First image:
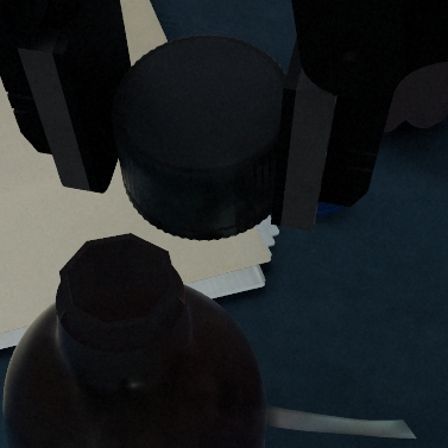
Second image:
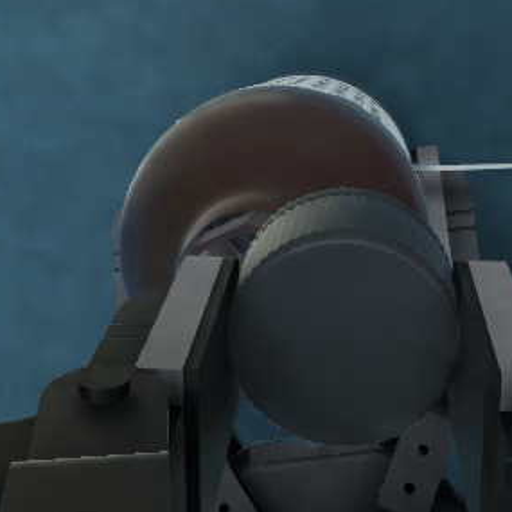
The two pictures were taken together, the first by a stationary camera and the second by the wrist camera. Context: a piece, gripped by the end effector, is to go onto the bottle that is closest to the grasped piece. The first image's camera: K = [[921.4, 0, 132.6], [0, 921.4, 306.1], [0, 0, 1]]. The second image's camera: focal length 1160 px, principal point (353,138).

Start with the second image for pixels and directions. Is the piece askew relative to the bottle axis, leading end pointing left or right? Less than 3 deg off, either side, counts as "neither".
neither
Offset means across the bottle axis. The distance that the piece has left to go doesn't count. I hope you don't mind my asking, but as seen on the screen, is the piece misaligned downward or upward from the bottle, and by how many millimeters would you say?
Upward, 7.2 mm
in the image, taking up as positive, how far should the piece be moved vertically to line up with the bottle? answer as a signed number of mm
-7.2 mm
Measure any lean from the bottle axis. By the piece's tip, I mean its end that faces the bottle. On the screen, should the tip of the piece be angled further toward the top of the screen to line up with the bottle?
No
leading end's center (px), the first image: (206,168)
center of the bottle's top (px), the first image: (118,279)
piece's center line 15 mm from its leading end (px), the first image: (203,115)
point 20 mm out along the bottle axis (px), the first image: (110,213)
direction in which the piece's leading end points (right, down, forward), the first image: [0.11, 0.44, 0.89]
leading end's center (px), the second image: (346,288)
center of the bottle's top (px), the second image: (250,296)
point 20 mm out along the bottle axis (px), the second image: (236,325)
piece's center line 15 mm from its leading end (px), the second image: (344,331)
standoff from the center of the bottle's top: 28.0 mm
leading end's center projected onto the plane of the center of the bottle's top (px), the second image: (349,253)
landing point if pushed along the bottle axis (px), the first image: (205,265)
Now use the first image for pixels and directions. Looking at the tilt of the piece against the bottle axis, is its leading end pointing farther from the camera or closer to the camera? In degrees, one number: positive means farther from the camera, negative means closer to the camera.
9
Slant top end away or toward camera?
away
